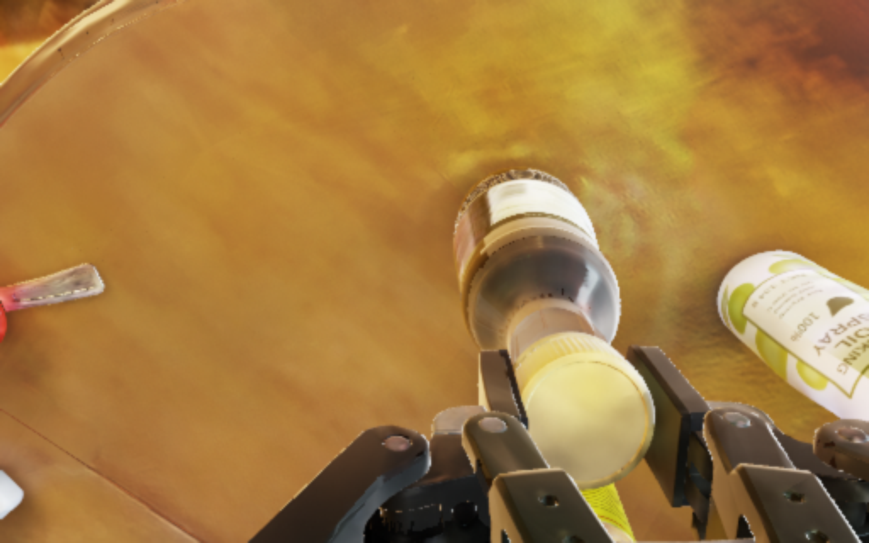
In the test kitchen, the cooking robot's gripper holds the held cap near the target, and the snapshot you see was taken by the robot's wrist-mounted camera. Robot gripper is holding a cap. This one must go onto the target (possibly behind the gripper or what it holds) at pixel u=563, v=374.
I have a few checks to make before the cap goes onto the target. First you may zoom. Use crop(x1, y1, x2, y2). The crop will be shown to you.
crop(450, 290, 690, 530)
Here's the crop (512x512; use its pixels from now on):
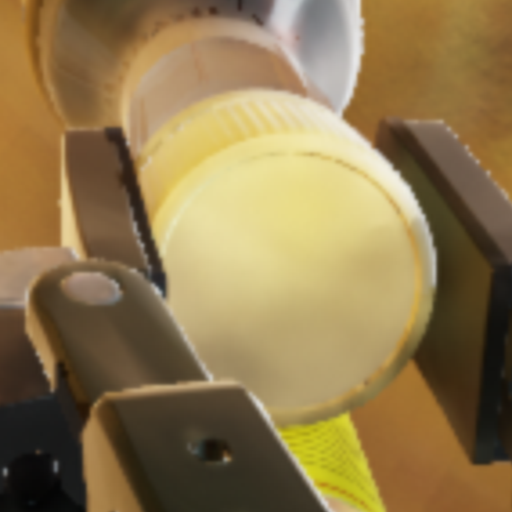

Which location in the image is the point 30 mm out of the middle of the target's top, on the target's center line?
(280, 300)

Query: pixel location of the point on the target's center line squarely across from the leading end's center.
(249, 205)

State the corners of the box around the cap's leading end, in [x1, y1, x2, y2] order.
[116, 89, 389, 363]

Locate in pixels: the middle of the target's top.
(241, 181)

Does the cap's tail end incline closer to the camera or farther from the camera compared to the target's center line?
closer

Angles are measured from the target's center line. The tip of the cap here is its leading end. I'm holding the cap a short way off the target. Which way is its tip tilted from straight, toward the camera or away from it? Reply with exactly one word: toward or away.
away

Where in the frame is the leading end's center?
(252, 228)

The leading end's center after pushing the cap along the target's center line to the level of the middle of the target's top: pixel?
(245, 203)

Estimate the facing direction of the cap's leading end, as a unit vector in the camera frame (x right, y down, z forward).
[0.02, -0.11, 0.99]

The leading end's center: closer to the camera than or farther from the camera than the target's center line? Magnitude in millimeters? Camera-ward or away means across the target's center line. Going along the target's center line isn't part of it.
farther, 2.9 mm

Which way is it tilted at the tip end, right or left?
left

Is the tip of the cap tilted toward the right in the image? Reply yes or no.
no
